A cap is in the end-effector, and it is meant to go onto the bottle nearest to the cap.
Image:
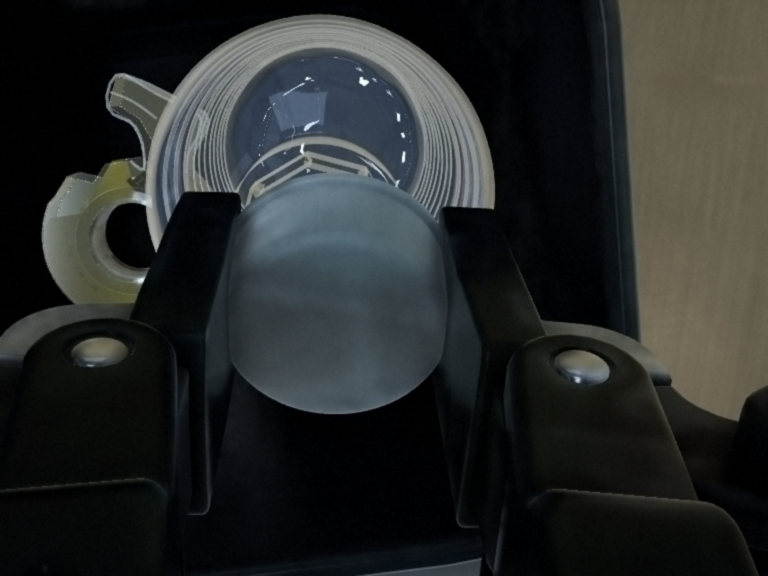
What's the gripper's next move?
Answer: Tilt the cap's back end 23° up in the image, pivoting on its leading end. Move the cap 2.4 mm left and 3.1 mm up in the image. Then guide it straight on.
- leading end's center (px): (336, 273)
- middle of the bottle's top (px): (318, 239)
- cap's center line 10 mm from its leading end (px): (335, 322)
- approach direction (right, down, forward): [-0.06, -0.22, 0.97]
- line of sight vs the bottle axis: 10°
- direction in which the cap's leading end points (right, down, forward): [-0.03, -0.59, 0.81]

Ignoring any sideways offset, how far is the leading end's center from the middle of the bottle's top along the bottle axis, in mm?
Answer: Can't tell exactly when looking along the axis: roughly 1 to 14 mm. A side view would help.
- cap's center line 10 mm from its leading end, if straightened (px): (337, 290)
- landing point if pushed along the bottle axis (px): (336, 262)
